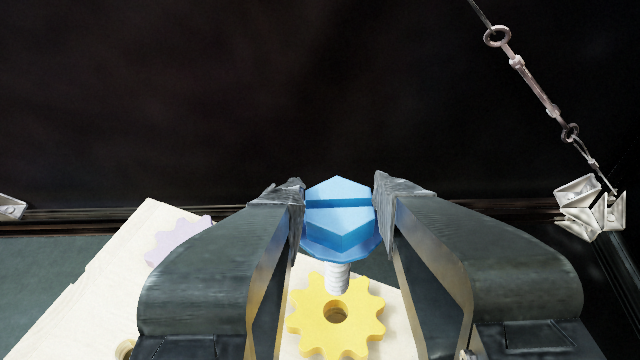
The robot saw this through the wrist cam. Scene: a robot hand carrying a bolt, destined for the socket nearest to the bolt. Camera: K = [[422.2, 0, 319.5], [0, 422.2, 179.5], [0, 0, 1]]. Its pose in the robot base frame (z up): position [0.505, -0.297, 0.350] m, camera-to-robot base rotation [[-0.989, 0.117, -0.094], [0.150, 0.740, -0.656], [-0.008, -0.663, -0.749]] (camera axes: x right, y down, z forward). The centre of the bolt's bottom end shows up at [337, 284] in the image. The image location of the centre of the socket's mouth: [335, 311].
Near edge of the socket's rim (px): [335, 323]
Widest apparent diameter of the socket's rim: 26 px
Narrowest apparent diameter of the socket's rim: 24 px
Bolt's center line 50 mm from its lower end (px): [338, 218]
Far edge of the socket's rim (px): [336, 299]
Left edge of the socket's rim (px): [322, 310]
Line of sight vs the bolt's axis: 28°
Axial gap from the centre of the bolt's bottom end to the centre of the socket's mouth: 37 mm
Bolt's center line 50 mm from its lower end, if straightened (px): [340, 219]
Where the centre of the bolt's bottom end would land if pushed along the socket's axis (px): [335, 318]

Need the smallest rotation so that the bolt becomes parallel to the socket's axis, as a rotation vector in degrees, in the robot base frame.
[-1, 0, 0]

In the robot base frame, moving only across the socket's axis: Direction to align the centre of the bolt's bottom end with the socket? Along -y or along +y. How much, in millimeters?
-y, 4 mm

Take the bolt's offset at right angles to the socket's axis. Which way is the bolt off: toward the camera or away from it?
Toward the camera, 4 mm.

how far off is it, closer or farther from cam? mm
closer, 4 mm

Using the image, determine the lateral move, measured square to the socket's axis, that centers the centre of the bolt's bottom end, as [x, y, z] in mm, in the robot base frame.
[-0.9, -4.1, 0.0]

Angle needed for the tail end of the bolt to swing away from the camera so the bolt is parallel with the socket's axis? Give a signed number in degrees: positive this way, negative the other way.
-1
